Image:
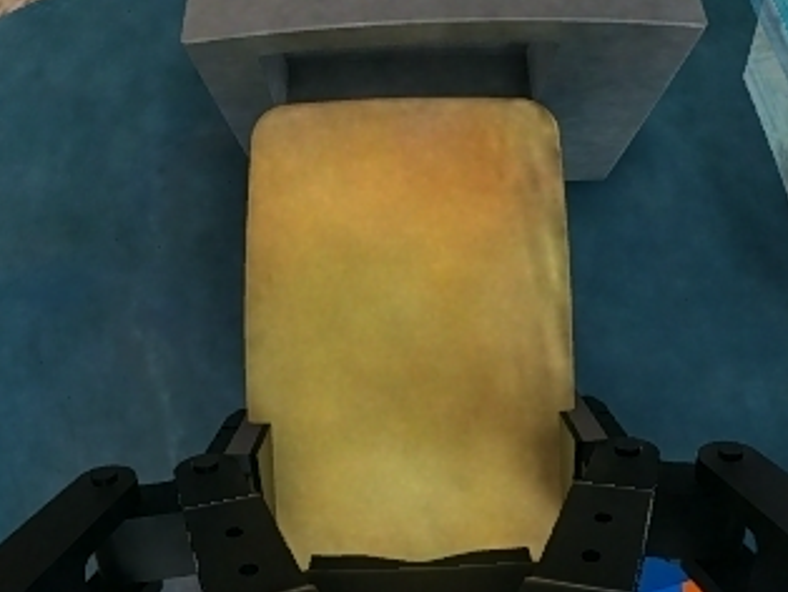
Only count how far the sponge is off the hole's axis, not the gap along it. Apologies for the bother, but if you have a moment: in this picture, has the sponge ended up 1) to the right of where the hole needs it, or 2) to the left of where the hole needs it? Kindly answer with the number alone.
2
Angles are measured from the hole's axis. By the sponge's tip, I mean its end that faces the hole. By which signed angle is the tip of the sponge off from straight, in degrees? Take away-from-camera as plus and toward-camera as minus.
-5.3°
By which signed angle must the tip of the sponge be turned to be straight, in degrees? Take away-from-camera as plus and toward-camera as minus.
+5.3°
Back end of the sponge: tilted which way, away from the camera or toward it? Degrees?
Away from the camera, 5.3°
